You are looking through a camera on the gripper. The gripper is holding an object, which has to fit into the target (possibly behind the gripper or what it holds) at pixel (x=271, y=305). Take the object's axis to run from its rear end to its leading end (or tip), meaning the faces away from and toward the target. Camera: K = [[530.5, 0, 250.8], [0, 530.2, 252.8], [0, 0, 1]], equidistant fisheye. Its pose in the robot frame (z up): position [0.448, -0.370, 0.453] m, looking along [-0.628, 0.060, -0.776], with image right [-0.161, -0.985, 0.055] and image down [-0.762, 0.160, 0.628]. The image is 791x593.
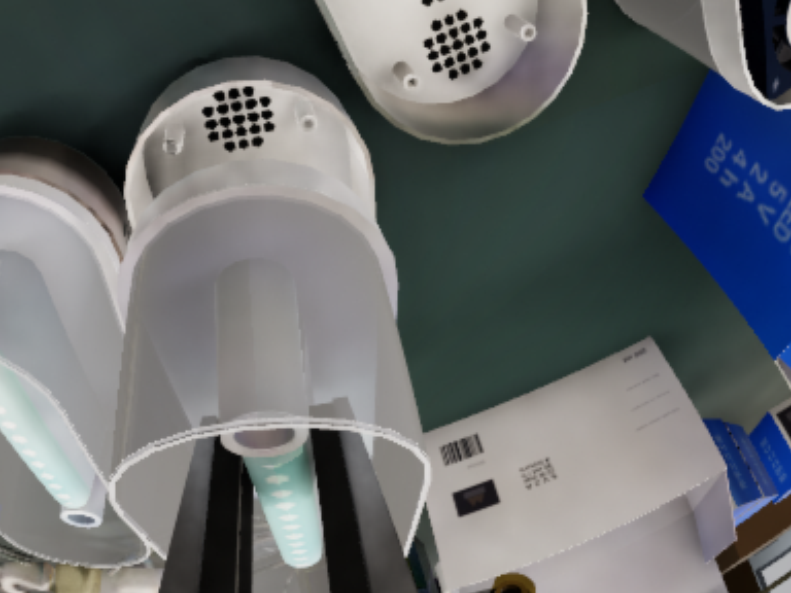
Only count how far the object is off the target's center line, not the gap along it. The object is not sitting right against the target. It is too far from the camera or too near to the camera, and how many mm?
Too far from the camera, by 9.2 mm.

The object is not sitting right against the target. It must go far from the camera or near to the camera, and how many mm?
Near to the camera, by 9.2 mm.

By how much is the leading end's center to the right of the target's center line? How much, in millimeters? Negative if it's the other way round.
-0.8

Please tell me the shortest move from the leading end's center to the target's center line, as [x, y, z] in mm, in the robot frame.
[9.1, -1.4, 0.0]

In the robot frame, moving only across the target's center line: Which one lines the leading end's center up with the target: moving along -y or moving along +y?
-y

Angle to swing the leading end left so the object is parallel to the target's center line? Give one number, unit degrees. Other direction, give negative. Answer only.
1

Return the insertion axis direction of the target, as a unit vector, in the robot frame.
[0.00, 0.00, -1.00]

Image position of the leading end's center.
(276,368)

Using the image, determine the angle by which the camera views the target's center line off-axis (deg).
45 degrees

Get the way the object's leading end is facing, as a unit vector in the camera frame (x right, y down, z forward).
[-0.04, -0.65, 0.76]

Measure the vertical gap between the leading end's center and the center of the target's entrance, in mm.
23.6 mm

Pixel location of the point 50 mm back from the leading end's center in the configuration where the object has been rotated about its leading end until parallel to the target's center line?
(290,492)

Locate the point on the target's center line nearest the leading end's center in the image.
(277,352)

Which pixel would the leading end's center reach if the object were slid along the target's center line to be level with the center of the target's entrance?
(271,322)
